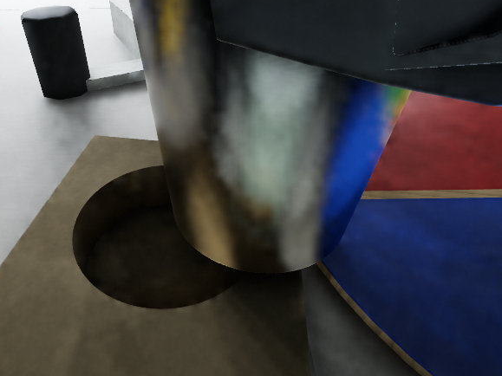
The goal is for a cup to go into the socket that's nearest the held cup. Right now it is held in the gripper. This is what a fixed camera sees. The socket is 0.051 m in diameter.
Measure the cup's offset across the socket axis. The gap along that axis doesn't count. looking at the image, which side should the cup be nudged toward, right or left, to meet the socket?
left

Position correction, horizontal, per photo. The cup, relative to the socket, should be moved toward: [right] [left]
Left

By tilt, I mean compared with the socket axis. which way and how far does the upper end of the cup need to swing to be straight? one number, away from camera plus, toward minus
-3°

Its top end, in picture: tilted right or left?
left

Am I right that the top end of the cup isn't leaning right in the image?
Yes

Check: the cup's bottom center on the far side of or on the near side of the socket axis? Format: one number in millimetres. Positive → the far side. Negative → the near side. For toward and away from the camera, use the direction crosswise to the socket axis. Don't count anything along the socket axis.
4.3

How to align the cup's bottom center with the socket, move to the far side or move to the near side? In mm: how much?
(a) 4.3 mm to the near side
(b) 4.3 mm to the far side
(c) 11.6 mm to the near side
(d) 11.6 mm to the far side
a

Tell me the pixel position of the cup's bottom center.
[254, 208]

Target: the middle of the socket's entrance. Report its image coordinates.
[165, 221]

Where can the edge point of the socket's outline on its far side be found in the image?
[175, 165]

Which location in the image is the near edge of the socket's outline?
[150, 308]

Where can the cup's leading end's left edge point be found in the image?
[174, 205]

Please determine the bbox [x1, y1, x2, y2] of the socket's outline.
[72, 165, 259, 308]

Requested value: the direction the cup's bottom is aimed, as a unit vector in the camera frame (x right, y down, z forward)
[0.07, 0.81, 0.58]

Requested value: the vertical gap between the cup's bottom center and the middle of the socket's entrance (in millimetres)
2.9

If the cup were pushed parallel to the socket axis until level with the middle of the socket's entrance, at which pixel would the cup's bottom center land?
[253, 215]

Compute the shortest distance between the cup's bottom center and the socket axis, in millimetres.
24.5
